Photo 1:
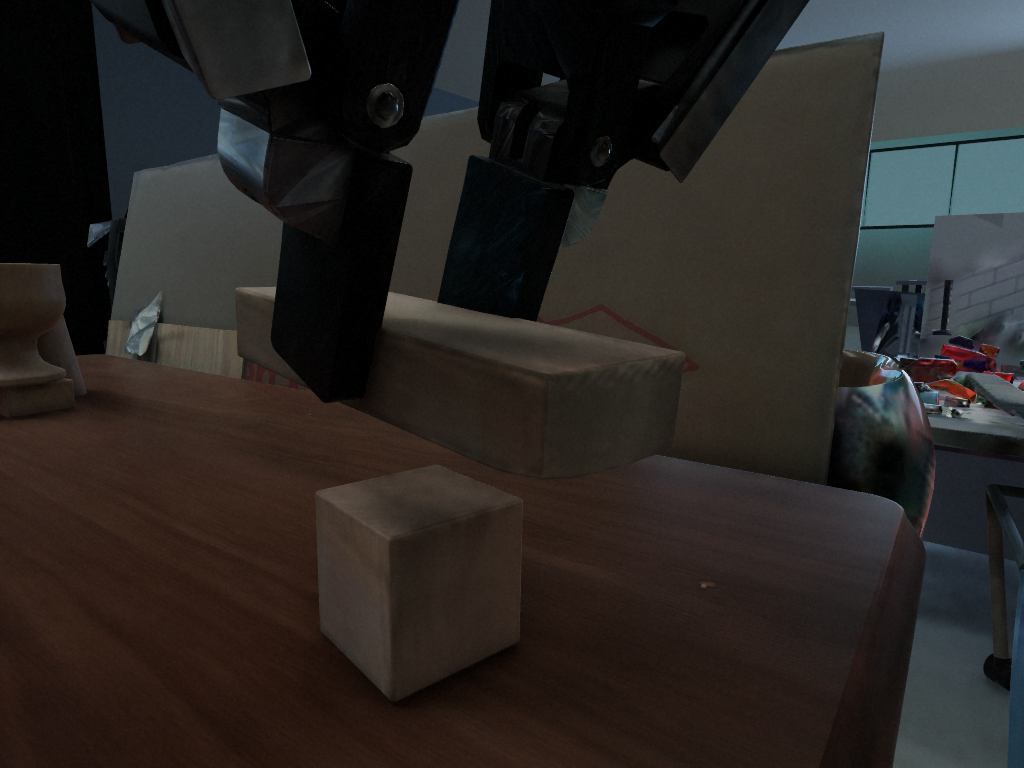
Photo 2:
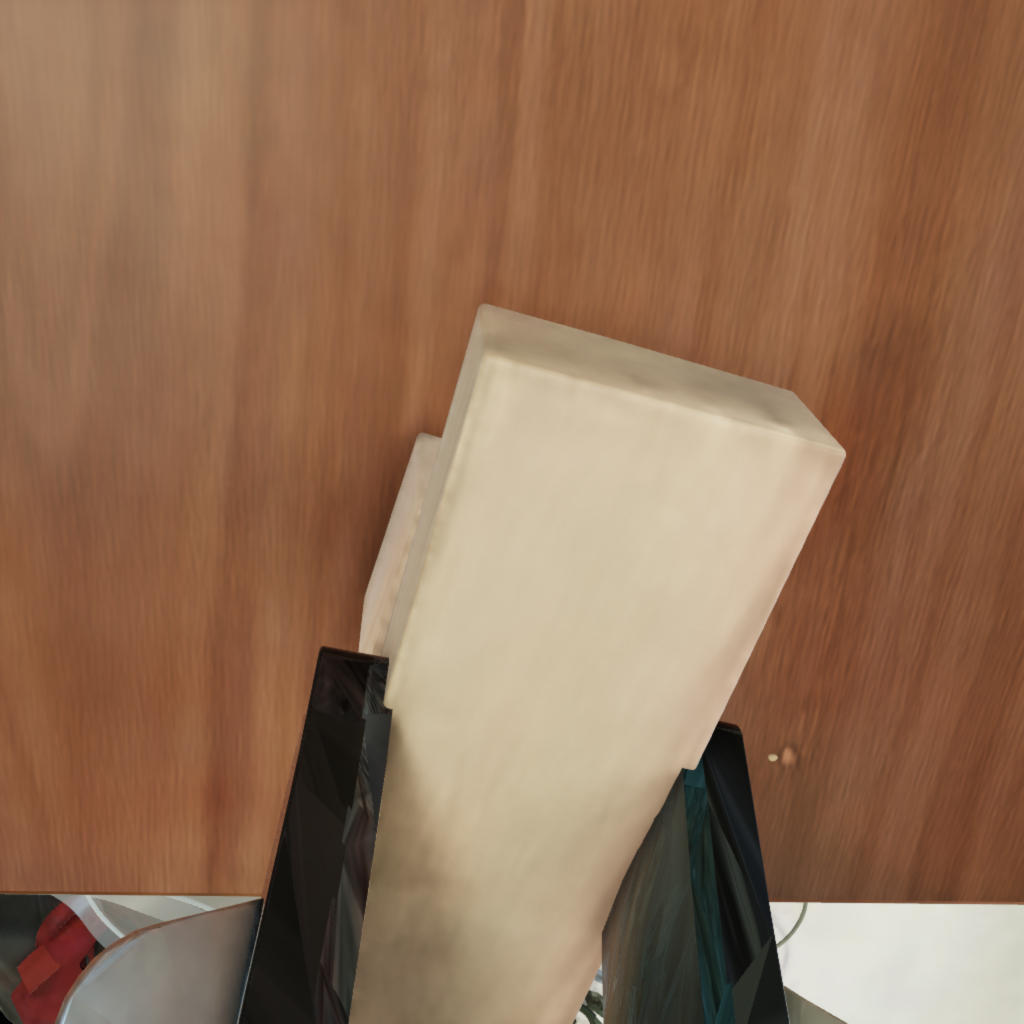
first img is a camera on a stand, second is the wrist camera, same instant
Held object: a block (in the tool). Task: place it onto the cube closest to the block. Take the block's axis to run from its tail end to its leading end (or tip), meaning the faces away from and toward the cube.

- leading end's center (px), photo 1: (415, 394)
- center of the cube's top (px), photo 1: (417, 494)
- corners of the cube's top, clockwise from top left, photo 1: (311, 489), (438, 462), (527, 498), (389, 539)
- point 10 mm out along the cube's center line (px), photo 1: (417, 442)
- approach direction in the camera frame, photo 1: [-0.01, 0.99, 0.17]
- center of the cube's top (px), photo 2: (492, 641)
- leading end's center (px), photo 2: (499, 734)
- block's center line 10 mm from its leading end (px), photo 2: (503, 801)
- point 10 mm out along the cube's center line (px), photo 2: (498, 684)
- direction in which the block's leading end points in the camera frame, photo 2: [-0.05, -0.46, 0.89]
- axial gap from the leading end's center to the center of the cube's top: 19 mm
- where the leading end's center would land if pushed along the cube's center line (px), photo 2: (487, 644)
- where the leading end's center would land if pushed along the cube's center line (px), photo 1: (417, 495)

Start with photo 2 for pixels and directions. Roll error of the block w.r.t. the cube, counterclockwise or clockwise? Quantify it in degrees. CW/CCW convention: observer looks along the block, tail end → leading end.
4° counterclockwise

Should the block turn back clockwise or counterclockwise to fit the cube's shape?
clockwise

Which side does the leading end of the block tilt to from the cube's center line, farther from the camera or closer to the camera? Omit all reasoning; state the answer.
closer

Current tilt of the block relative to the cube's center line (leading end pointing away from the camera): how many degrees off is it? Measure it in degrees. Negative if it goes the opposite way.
-4

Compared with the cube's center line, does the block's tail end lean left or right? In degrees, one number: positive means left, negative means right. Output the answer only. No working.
3

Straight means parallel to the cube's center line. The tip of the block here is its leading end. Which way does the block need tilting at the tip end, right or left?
Left

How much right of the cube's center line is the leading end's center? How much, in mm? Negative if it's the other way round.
-1

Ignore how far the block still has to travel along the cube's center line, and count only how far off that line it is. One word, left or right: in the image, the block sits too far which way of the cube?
left

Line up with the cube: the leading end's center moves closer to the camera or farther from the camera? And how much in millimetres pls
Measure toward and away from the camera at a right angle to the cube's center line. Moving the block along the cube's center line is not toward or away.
0 mm

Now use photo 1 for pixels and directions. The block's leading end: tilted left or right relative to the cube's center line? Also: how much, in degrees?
2° left

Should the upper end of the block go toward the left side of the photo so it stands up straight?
Yes

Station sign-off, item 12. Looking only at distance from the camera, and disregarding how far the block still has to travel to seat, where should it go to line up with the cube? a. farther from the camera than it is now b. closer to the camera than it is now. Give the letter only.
a

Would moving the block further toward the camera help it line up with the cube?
No
